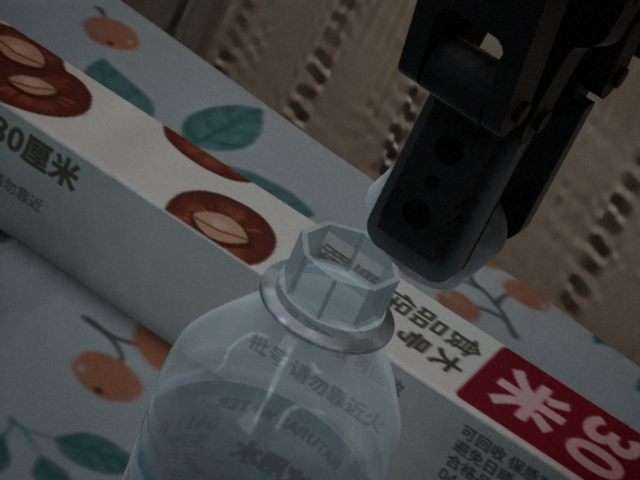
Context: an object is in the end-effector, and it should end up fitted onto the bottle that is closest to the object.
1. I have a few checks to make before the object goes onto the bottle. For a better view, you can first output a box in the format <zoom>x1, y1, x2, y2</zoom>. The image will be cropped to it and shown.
<zoom>200, 120, 520, 440</zoom>
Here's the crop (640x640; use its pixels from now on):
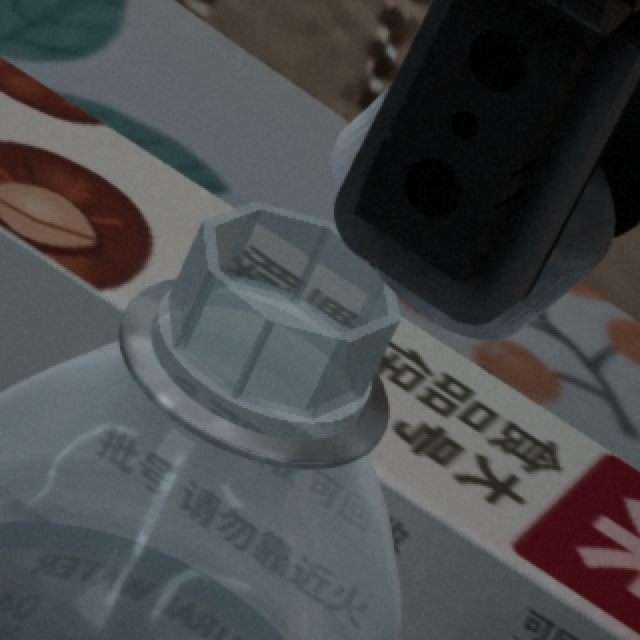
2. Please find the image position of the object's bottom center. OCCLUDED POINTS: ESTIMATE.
(433, 228)
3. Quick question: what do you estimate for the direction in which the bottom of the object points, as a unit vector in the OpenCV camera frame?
[-0.62, 0.54, 0.57]
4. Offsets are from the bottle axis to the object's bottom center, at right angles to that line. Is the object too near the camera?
No
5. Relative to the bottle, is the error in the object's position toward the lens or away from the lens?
Away from the lens
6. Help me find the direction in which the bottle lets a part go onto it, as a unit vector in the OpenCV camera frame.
[-0.35, 0.78, 0.52]
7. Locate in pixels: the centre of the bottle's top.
(301, 269)
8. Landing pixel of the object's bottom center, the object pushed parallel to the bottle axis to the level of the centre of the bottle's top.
(401, 294)
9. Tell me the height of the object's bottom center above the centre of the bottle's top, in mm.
9.5
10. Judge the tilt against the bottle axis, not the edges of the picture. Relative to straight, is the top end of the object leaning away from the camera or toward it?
It leans 5 degrees toward the camera.
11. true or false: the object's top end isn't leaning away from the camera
true
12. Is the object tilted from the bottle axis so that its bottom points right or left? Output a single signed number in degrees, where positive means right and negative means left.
-20
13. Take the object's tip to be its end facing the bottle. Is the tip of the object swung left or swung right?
It's swung left.
